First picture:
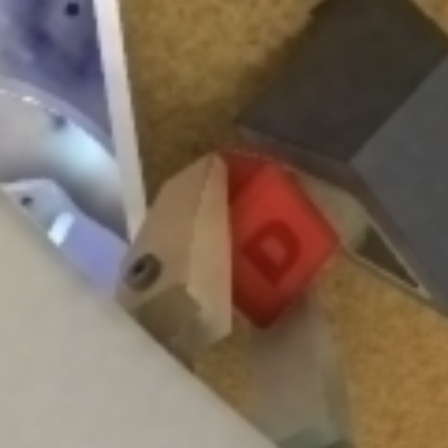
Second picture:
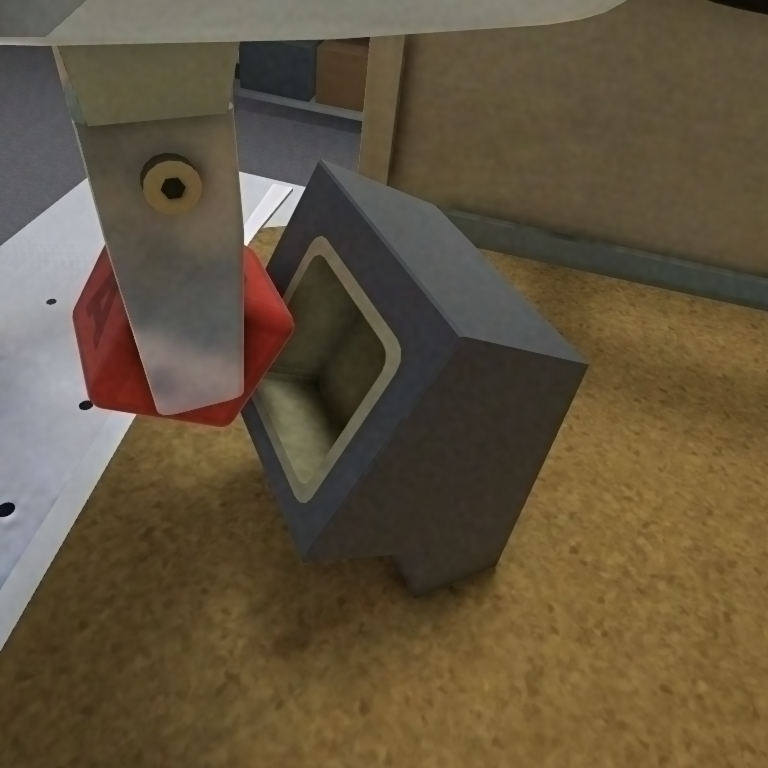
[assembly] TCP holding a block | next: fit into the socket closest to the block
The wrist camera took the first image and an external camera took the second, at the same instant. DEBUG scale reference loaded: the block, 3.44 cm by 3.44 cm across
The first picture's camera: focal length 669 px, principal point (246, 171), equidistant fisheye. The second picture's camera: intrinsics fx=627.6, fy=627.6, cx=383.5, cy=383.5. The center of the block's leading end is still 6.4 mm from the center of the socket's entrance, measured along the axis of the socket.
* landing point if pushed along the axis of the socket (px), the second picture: (267, 341)
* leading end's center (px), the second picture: (245, 338)
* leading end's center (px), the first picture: (282, 190)
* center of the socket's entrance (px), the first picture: (350, 228)

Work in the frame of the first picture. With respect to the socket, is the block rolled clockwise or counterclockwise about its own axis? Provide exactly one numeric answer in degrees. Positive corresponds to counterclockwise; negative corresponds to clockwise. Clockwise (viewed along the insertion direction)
0.7

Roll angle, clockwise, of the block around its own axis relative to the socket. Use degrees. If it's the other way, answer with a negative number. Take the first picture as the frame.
-0.7
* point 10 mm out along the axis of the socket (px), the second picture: (272, 361)
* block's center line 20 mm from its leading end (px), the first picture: (235, 242)
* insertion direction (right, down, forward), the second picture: [0.76, 0.10, 0.65]
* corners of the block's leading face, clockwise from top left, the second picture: (257, 249), (301, 327), (231, 431), (198, 346)

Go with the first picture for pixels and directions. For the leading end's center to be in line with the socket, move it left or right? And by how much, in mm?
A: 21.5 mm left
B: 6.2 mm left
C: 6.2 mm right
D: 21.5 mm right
D

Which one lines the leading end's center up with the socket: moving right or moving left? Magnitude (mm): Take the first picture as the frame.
right, 21.5 mm
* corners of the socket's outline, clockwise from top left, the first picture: (280, 167), (352, 199), (423, 292), (348, 250)
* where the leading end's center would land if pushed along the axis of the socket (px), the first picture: (297, 174)
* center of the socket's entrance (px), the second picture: (310, 366)

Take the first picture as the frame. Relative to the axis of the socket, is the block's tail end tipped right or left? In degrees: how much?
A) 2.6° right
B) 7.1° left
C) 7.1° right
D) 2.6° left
A

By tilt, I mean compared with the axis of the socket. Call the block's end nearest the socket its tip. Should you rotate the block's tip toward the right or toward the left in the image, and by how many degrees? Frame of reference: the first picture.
Toward the right, 2.6°
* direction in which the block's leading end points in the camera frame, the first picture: [0.66, -0.71, 0.25]
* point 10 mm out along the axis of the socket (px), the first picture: (326, 253)

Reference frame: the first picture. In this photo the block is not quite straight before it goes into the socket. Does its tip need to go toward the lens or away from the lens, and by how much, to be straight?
Toward the lens, 5.4°

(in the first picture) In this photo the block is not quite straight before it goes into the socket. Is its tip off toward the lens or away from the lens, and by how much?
Away from the lens, 5.4°
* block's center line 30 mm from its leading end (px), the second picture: (125, 304)

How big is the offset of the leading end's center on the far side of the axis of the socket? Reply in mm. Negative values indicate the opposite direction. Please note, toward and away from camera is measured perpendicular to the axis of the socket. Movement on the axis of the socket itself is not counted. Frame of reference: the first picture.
-3.3

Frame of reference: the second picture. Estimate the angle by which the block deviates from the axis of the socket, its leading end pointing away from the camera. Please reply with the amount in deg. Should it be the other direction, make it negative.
2.8

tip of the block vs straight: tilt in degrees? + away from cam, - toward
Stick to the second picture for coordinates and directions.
+2.8°
